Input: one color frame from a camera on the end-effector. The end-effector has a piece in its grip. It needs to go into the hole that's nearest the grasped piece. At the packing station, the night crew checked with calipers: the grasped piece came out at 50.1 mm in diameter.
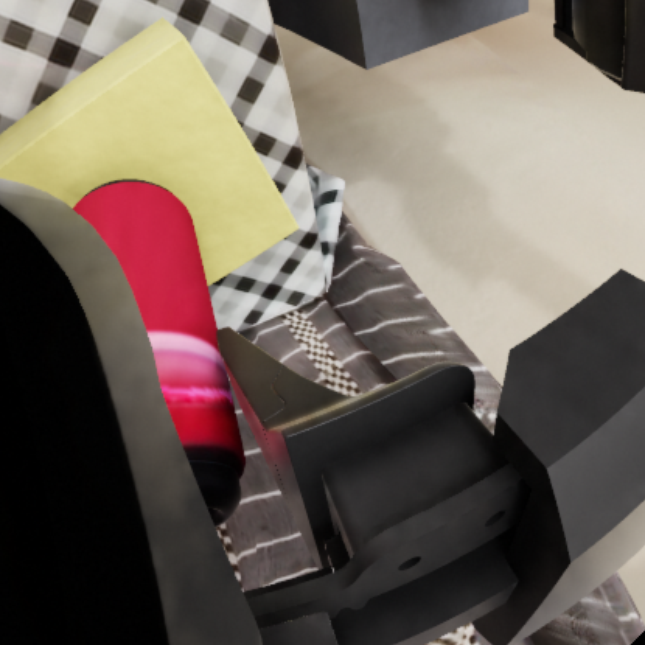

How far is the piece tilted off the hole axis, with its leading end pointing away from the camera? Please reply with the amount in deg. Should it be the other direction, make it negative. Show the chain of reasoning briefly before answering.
Leading end at (127, 227)
30 mm back along its center line: (133, 278)
If it were straight, that would be at (138, 277)
The difference has a component of 0.2 px away from the camera
At about 2.18 px/mm, that's 0.2 / 2.18 = 0.1 mm
Its tail end leans asin(0.1 / 30) = 0° that way
=> 0
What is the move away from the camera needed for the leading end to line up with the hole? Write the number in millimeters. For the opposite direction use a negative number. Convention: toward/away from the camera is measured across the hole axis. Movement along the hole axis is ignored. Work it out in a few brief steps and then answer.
Leading end at (127, 227), hole at (127, 233)
Gap along the axis ≈ 6.8 mm
Pushed straight in, it lands at (125, 217)
Its miss has a component of 16.0 px toward the camera
Scale that way ≈ 1.99 px/mm
Offset = 16.0 / 1.99 = 8.0 mm
=> 8.0
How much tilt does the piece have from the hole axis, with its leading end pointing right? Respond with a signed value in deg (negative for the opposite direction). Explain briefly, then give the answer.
Leading end at (127, 227)
30 mm back along its center line: (133, 278)
If it were straight, that would be at (138, 277)
The difference has a component of 4.8 px left
At about 2.95 px/mm, that's 4.8 / 2.95 = 1.6 mm
Its tail end leans asin(1.6 / 30) = 3° that way, so its leading end points right
=> 3
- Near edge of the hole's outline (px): (116, 181)
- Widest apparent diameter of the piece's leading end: 114 px
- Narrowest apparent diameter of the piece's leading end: 92 px
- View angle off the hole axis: 37°
